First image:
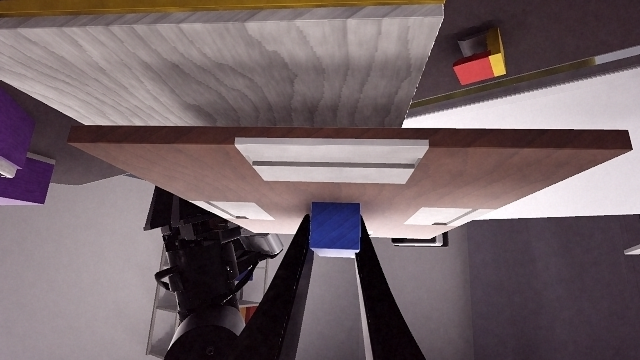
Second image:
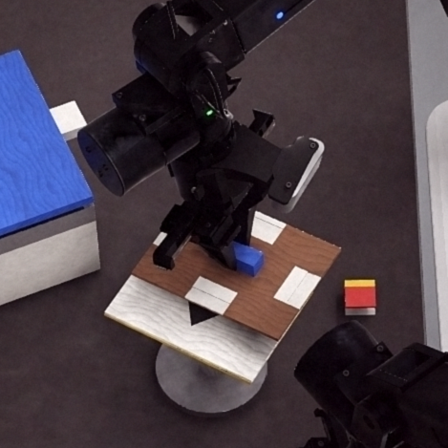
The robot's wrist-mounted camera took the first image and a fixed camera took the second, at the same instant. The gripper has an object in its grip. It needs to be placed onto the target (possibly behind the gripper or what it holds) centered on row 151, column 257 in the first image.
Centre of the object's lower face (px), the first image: (337, 204)
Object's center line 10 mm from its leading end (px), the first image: (336, 229)
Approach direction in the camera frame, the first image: [0.04, -0.97, 0.25]
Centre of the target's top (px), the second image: (209, 300)
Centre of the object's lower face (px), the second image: (236, 263)
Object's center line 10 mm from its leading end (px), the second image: (235, 255)
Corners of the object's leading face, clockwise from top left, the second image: (196, 187), (341, 250), (278, 342), (131, 275)
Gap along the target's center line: 18.9 mm
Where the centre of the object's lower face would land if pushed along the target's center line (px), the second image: (236, 276)
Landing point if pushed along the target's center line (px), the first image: (338, 159)

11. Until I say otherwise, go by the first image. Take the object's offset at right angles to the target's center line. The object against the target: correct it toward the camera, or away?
toward the camera

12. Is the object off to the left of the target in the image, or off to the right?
It's off to the right.

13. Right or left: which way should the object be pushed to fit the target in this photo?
It should be pushed to the left.

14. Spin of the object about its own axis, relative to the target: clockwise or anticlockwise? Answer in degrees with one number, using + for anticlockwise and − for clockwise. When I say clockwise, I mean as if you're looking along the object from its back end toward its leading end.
-1

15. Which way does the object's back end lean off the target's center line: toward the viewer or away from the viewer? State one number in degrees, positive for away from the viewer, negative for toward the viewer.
-2

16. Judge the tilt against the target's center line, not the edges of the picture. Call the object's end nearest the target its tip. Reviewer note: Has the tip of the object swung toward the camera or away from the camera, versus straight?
The tip has swung 2° away from the camera.
